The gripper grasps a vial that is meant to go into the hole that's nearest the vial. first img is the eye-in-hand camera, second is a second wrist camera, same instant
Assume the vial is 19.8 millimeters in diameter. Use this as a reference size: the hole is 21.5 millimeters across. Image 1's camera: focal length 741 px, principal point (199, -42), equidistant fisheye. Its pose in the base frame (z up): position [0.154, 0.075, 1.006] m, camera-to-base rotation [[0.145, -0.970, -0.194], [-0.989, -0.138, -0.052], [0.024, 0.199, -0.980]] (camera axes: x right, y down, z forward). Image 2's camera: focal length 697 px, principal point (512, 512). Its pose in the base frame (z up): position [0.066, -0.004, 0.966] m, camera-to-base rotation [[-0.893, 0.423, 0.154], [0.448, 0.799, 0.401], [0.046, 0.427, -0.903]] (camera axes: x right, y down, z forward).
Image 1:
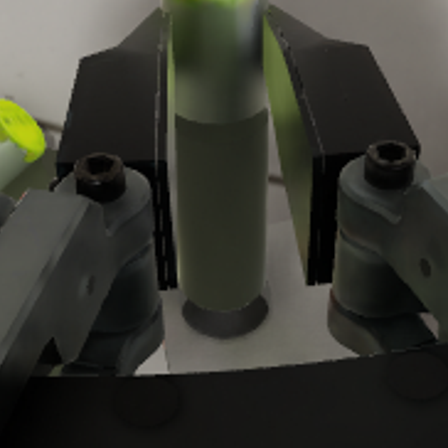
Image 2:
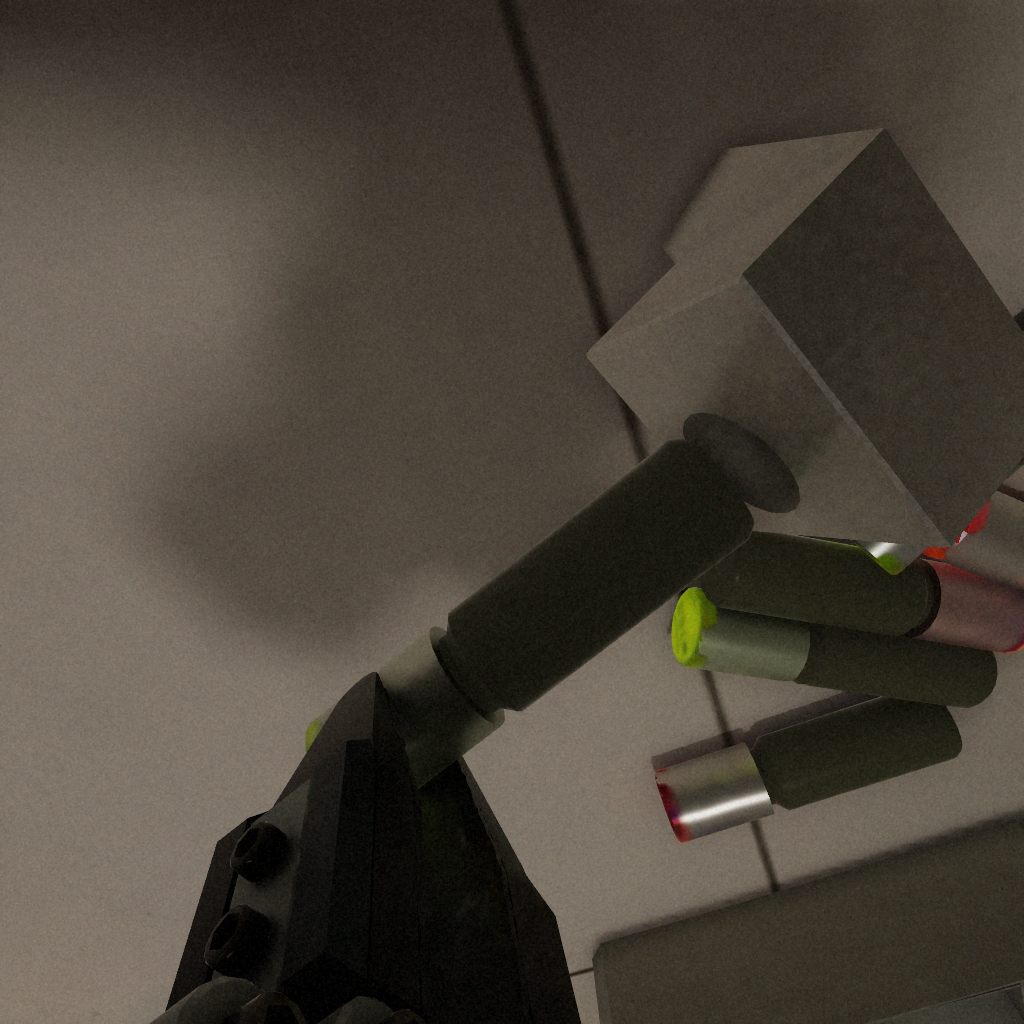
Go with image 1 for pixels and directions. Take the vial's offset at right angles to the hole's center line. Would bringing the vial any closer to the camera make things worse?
No
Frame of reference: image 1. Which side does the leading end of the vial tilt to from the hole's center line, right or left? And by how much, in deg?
0.6° left
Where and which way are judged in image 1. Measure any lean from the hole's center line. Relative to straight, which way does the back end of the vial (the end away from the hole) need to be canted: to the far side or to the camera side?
Camera side
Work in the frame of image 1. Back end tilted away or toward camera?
away
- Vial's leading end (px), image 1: (222, 284)
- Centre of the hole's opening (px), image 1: (224, 297)
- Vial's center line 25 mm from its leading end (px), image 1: (220, 201)
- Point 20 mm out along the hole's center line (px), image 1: (223, 255)
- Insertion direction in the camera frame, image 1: [0.04, 0.80, 0.60]
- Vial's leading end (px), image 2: (716, 482)
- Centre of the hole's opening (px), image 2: (738, 464)
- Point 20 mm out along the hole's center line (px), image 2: (655, 555)
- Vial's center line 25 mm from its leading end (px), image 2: (591, 578)
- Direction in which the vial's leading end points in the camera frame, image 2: [0.78, -0.62, -0.09]
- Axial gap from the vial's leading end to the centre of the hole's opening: 3.9 mm
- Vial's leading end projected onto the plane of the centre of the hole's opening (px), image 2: (732, 465)
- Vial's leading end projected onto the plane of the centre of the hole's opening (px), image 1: (222, 291)
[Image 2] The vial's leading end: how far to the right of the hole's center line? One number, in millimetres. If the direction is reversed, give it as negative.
-0.6
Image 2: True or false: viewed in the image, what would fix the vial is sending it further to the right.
True
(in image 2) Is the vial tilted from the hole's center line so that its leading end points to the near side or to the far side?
Near side
